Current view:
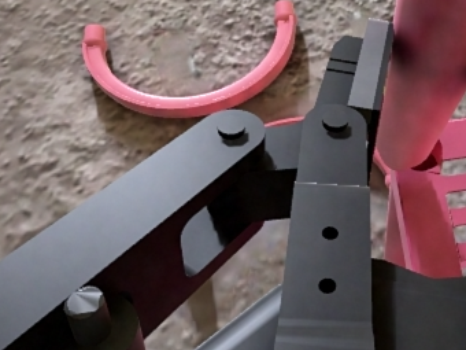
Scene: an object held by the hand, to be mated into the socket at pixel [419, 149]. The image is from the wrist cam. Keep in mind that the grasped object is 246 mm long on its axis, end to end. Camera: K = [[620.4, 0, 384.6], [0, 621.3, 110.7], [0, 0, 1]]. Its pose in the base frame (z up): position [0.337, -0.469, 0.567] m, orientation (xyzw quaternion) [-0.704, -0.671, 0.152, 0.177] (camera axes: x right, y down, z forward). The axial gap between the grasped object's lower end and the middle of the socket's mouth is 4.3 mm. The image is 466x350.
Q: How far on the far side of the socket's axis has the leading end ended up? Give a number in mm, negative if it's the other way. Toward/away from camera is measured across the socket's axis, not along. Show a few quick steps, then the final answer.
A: Leading end at (399, 151), socket at (419, 149)
Gap along the axis ≈ 4.3 mm
Pushed straight in, it lands at (399, 155)
Its miss has a component of 8.5 px towards the camera
Scale that way ≈ 1.98 px/mm
Offset = 8.5 / 1.98 = 4.3 mm
Final answer: -4.3
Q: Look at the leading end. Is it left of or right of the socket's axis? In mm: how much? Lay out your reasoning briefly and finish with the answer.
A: Leading end at (399, 151), socket at (419, 149)
Gap along the axis ≈ 4.3 mm
Pushed straight in, it lands at (399, 155)
Its miss has a component of 19.6 px left
Scale that way ≈ 2.15 px/mm
Offset = 19.6 / 2.15 = 9.1 mm
Final answer: Left, 9.1 mm
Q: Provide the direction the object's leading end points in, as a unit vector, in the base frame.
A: [-0.19, -0.02, -0.98]
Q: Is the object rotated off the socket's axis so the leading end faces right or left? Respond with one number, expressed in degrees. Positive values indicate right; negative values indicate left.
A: -3
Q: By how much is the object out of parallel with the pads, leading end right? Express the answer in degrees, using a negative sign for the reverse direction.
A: 0
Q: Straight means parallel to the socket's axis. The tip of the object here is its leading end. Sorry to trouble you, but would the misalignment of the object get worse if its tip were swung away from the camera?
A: Yes
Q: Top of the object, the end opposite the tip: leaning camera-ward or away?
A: Camera-ward
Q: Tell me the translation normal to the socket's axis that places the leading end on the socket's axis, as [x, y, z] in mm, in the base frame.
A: [-2.3, 9.8, 0.0]
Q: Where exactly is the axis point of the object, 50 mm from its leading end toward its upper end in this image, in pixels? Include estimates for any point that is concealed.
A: (409, 123)
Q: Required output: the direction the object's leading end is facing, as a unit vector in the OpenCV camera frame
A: [-0.05, 0.28, 0.96]
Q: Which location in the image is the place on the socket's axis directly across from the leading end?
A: (420, 146)
